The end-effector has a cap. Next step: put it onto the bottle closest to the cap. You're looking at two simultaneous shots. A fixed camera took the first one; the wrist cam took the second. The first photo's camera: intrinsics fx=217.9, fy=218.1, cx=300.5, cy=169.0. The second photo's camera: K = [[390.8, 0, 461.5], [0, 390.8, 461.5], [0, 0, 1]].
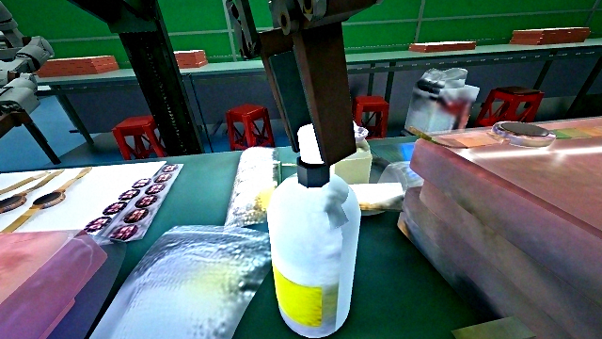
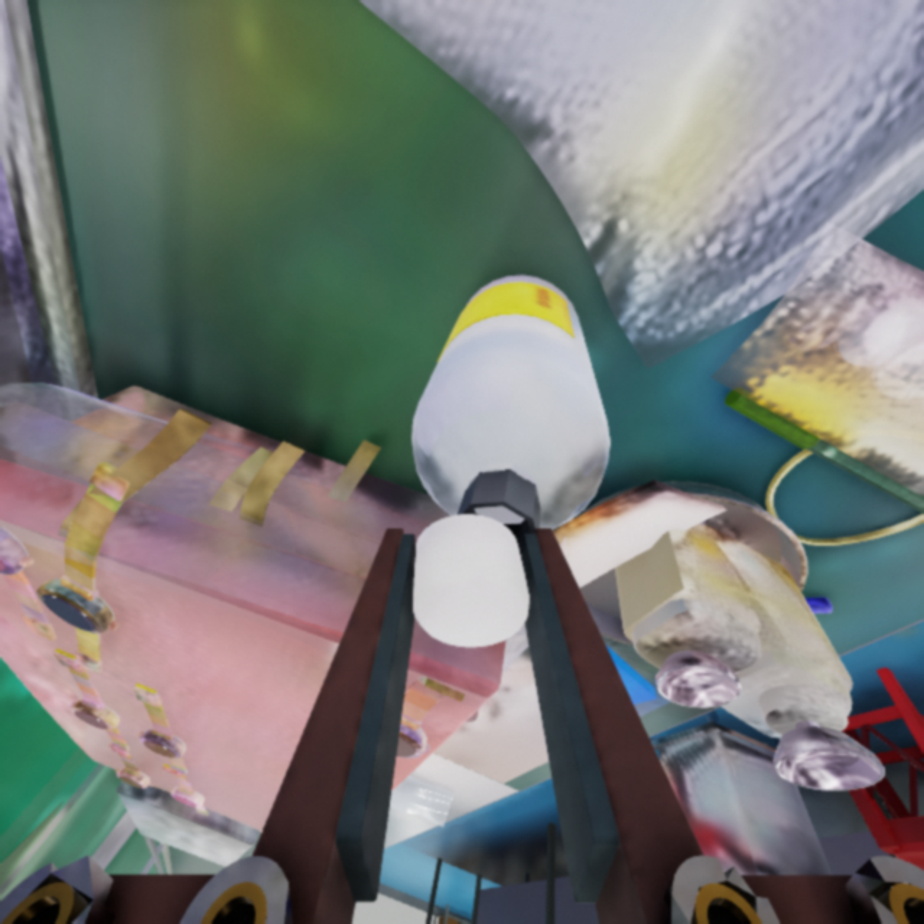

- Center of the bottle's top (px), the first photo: (313, 160)
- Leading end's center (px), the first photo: (322, 155)
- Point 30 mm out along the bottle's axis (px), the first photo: (312, 116)
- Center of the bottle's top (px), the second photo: (495, 534)
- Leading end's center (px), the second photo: (466, 553)
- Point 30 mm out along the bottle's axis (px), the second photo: (476, 632)
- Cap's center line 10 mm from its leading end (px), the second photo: (467, 583)
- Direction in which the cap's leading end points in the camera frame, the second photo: [-0.01, -0.56, 0.83]
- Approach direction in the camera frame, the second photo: [0.20, -0.55, 0.81]
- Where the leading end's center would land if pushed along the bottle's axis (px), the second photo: (470, 538)
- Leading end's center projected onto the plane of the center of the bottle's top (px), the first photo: (322, 163)
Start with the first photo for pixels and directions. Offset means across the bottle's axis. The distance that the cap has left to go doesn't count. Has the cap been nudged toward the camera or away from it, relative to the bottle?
Toward it
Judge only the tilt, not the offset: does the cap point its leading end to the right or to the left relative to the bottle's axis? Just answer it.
Right
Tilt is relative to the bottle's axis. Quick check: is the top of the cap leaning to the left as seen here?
Yes.
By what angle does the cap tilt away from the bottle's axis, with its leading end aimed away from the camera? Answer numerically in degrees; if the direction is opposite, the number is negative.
-10.3
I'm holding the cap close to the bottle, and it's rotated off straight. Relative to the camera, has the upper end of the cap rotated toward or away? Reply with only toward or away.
away
